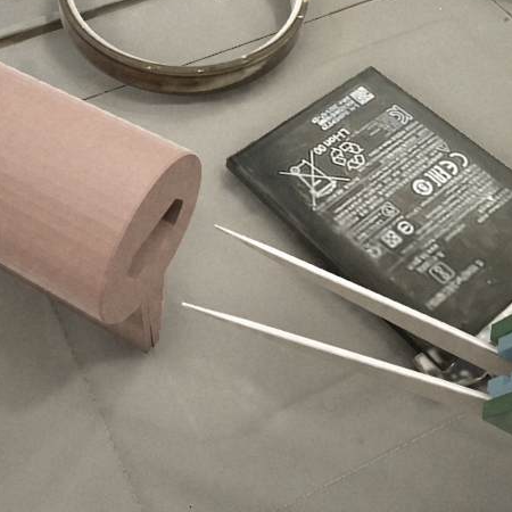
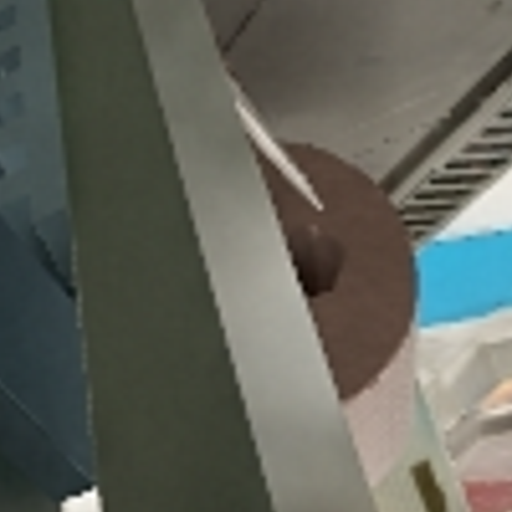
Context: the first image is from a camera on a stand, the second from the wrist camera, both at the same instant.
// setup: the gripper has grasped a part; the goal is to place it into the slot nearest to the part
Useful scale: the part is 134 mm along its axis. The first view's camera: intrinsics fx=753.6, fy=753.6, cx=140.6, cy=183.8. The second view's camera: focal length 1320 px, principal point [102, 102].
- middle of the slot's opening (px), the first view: [155, 239]
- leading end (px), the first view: [198, 263]
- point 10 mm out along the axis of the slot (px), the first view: [197, 261]
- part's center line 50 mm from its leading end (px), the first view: [439, 362]
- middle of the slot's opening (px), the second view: [261, 275]
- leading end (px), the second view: [252, 241]
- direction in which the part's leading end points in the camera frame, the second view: [0.38, 0.50, 0.78]
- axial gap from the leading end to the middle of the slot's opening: 10 mm
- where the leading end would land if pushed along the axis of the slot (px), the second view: [260, 271]
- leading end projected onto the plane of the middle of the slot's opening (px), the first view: [155, 241]
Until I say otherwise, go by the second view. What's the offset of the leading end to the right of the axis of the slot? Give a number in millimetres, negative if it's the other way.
0
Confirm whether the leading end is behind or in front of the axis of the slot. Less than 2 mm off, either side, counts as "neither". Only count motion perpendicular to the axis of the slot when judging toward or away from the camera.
neither
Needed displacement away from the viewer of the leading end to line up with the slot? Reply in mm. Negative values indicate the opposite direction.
0
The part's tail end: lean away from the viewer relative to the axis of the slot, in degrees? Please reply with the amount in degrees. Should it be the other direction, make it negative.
6
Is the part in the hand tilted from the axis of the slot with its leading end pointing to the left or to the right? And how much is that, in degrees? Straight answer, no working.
right, 10 degrees
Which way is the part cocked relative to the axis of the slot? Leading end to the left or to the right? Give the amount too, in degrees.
right, 10 degrees
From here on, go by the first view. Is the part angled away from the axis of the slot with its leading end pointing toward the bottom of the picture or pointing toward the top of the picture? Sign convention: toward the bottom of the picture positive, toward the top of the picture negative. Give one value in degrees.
5
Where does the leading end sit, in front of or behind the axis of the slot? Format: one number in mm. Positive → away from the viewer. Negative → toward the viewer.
0
